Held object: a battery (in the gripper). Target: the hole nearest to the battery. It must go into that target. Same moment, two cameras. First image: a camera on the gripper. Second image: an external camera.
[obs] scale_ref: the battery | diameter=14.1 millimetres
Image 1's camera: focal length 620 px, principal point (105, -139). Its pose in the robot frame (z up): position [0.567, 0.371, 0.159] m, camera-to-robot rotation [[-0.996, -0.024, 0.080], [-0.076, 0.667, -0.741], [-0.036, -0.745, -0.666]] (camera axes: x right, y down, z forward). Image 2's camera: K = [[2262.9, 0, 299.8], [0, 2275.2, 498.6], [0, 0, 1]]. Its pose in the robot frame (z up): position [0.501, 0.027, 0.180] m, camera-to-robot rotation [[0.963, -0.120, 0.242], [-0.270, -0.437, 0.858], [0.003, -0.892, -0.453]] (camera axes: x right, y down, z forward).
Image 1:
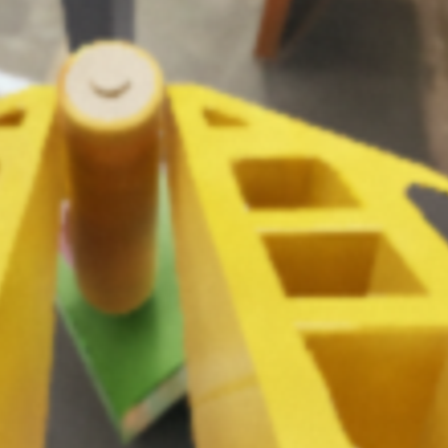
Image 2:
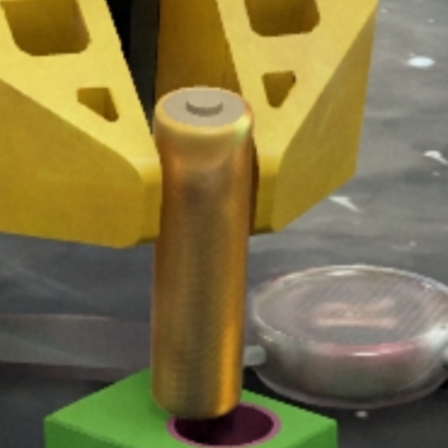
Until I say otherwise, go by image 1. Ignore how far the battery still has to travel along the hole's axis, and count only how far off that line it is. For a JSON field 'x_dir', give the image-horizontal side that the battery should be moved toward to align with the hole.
left

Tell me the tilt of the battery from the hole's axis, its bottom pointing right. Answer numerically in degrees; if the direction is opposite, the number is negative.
-2

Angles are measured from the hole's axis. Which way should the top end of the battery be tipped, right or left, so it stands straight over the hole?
It should be tipped left.

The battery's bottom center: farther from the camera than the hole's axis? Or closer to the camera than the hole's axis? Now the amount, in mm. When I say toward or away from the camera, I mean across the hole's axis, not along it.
7.6 mm closer

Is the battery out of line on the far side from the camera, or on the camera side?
On the camera side, 7.6 mm.

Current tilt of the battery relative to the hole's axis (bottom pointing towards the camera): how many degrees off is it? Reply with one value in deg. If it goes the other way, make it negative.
10

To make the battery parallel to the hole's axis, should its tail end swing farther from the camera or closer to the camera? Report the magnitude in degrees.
10° closer
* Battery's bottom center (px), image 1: (115, 269)
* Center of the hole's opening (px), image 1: (104, 225)
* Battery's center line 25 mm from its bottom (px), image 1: (113, 186)
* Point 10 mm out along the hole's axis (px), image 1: (102, 205)
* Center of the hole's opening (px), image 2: (223, 424)
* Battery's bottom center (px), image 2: (196, 395)
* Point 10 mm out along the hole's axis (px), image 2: (222, 364)
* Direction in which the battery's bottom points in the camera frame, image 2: [-0.05, 0.80, 0.60]
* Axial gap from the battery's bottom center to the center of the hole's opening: 2.0 mm
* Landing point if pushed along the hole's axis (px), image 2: (196, 407)
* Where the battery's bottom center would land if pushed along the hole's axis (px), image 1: (115, 272)
